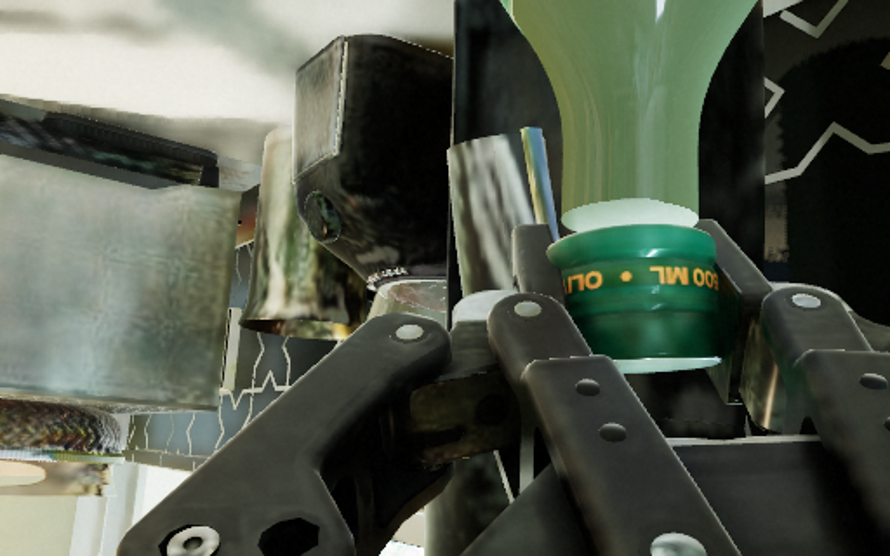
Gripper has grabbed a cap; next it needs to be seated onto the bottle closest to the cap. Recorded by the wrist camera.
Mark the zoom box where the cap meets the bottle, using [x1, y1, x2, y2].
[500, 150, 760, 410]
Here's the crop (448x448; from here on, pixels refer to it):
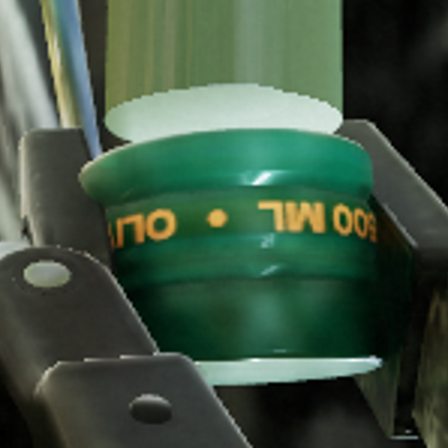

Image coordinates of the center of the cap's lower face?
[220, 162]

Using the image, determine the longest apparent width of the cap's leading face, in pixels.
293

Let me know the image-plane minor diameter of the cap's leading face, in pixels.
66

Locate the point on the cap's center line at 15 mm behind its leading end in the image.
[230, 297]

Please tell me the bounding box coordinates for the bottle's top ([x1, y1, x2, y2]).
[104, 87, 341, 152]

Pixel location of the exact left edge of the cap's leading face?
[76, 172]

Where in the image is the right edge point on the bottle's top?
[343, 121]

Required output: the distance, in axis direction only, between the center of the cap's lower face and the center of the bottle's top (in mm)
4.4

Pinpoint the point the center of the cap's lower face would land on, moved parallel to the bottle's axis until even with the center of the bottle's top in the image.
[220, 123]

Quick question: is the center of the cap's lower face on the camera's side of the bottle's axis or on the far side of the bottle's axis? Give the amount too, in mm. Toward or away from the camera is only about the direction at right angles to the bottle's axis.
0.3 mm to the far side

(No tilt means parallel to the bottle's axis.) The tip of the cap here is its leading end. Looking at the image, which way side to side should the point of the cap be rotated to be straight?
Right

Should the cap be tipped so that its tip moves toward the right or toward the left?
Its tip should move toward the right.

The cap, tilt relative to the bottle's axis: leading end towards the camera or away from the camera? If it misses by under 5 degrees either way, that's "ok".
ok

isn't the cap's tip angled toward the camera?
yes
